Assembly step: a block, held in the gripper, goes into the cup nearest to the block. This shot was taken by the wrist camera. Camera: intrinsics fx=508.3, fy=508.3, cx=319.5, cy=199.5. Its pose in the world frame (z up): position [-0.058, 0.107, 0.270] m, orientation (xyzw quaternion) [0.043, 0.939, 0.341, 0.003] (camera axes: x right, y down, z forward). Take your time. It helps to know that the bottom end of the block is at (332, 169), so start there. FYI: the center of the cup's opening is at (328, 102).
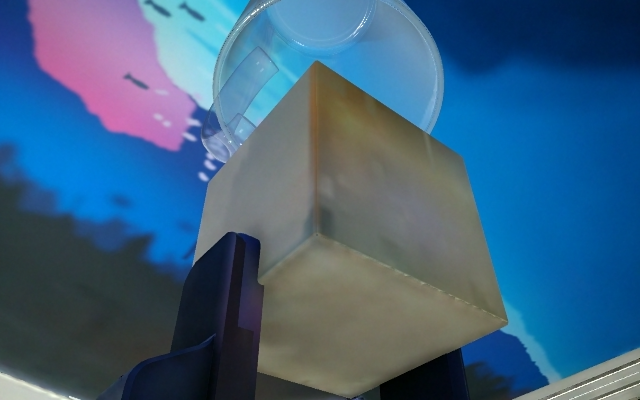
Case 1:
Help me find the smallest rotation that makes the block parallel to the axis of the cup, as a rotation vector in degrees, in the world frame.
[8, -1, 0]
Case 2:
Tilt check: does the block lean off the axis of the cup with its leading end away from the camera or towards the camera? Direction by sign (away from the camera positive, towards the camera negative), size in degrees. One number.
-8
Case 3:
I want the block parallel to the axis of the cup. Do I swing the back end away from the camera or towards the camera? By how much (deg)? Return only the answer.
8 degrees towards
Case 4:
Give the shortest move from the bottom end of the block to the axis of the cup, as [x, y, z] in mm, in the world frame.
[-0.2, 15.0, 0.0]
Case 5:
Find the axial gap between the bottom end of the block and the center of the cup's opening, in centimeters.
6.44
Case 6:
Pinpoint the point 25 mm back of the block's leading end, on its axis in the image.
(335, 241)
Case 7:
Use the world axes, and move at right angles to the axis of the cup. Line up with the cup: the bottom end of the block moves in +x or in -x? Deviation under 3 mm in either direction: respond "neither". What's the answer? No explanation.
neither
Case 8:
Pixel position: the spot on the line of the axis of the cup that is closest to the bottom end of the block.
(336, 210)
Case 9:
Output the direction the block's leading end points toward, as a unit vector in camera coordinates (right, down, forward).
[-0.01, -0.74, 0.67]
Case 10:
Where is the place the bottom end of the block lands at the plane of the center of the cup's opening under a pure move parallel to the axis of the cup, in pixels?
(325, 67)
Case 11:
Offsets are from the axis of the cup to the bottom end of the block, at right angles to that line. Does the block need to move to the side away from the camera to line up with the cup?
Yes
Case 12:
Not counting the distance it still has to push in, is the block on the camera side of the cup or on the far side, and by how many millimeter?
On the camera side, 15.0 mm.
